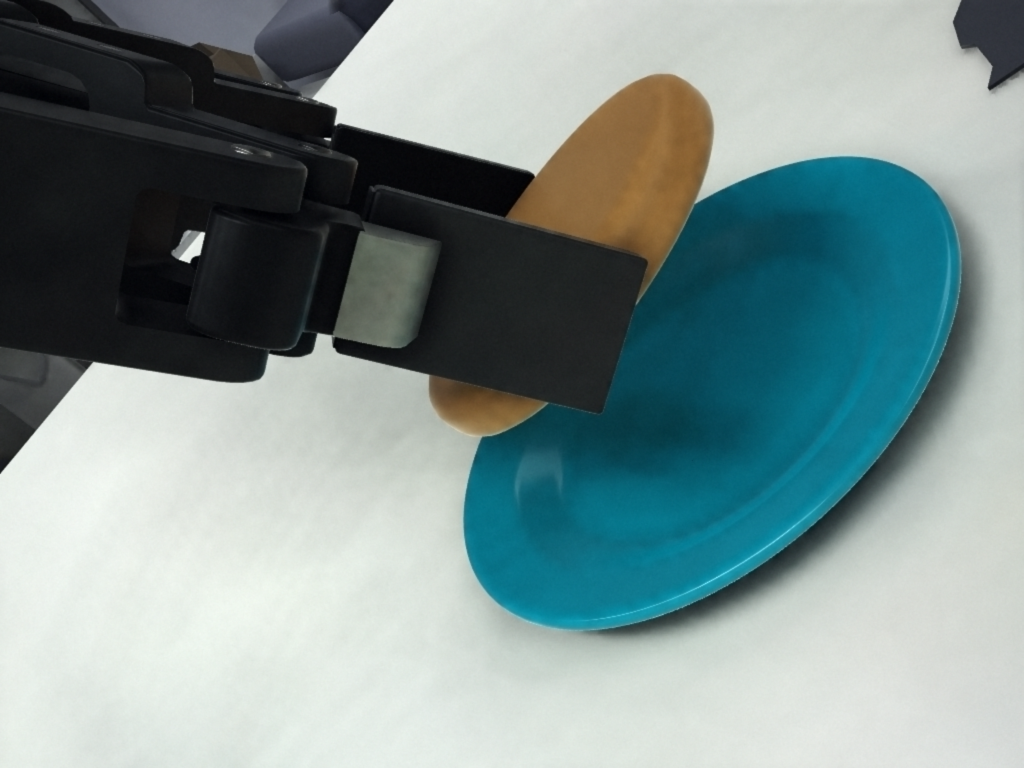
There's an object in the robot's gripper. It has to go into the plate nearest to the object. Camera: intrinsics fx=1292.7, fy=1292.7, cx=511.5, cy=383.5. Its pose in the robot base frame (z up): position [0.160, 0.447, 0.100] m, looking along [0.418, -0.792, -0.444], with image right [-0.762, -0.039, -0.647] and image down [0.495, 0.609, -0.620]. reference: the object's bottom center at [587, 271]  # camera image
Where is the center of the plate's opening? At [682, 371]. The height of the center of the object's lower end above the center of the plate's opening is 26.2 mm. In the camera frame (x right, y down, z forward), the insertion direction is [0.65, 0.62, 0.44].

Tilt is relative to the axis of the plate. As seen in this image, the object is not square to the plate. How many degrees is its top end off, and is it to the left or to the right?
11 degrees, to the left

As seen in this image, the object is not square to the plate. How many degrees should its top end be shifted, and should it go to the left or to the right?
11 degrees, to the right

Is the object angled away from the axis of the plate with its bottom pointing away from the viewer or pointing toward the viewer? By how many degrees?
toward, 9 degrees

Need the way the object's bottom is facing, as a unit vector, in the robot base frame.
[-0.23, 0.07, -0.97]

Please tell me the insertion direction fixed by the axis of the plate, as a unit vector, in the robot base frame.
[0.00, 0.00, -1.00]

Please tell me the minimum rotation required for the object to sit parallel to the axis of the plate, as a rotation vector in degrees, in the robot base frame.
[-4, -13, 0]

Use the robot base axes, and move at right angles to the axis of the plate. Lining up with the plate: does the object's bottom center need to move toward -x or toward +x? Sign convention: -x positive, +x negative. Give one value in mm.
-0.2
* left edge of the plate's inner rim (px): [489, 550]
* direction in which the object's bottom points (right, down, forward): [0.80, 0.53, 0.28]
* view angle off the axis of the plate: 59 degrees
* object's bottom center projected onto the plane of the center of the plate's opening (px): [683, 372]
